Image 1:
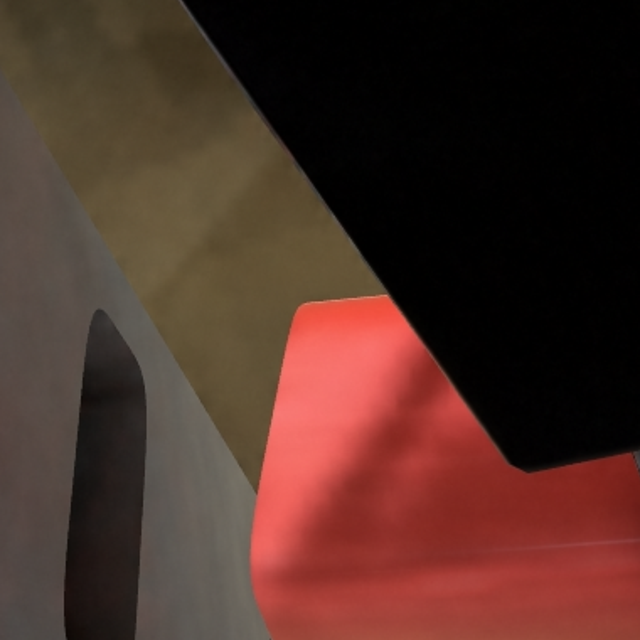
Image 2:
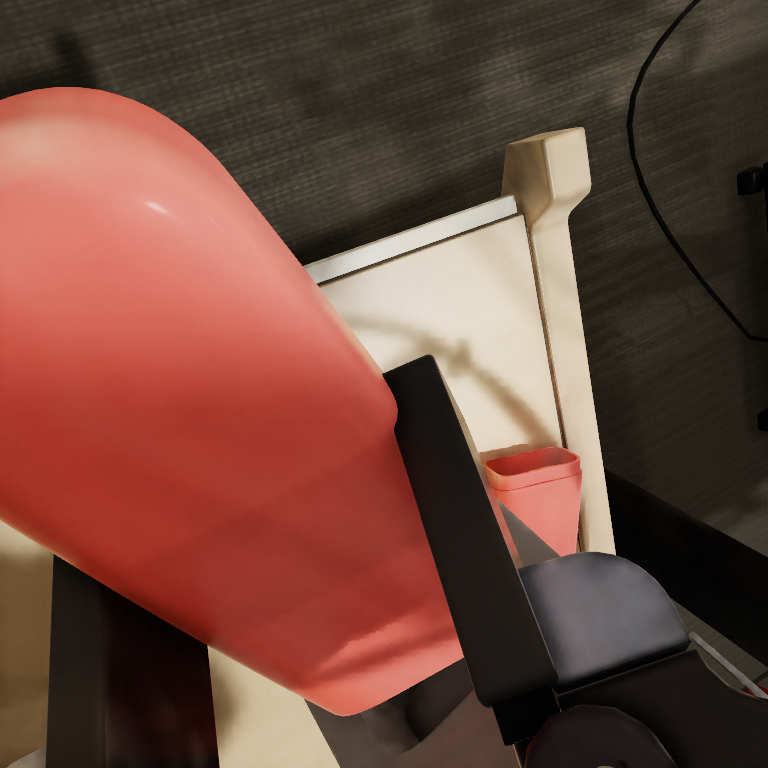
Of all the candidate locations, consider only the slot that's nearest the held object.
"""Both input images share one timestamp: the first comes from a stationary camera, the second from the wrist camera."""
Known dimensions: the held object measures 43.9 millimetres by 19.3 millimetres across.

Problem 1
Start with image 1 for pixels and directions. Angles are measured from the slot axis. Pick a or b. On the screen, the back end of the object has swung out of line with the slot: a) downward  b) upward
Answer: a
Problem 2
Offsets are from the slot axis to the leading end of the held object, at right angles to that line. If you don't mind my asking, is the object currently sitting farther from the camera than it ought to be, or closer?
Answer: closer
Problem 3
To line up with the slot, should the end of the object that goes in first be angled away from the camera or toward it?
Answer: toward
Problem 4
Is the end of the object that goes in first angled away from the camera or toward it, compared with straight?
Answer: away
